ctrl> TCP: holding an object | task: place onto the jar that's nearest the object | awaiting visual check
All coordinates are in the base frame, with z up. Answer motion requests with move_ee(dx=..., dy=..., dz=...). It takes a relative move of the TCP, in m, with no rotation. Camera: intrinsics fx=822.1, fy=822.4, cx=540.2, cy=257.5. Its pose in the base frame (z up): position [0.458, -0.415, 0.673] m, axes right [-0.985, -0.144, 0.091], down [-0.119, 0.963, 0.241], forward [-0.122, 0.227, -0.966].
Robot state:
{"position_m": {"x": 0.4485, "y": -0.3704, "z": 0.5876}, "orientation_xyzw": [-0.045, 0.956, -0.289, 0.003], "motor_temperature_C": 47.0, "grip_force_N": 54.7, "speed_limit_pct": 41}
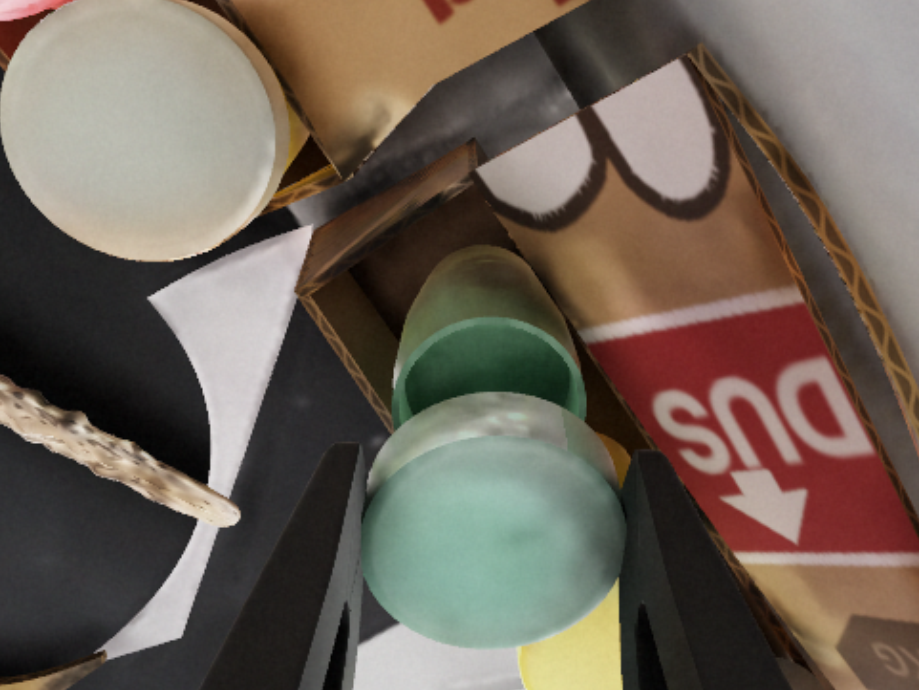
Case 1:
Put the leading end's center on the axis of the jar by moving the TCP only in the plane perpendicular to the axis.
move_ee(dx=0.0012, dy=-0.0079, dz=0.0000)
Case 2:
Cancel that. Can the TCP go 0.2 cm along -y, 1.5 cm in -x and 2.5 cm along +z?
move_ee(dx=-0.0150, dy=-0.0020, dz=0.0250)
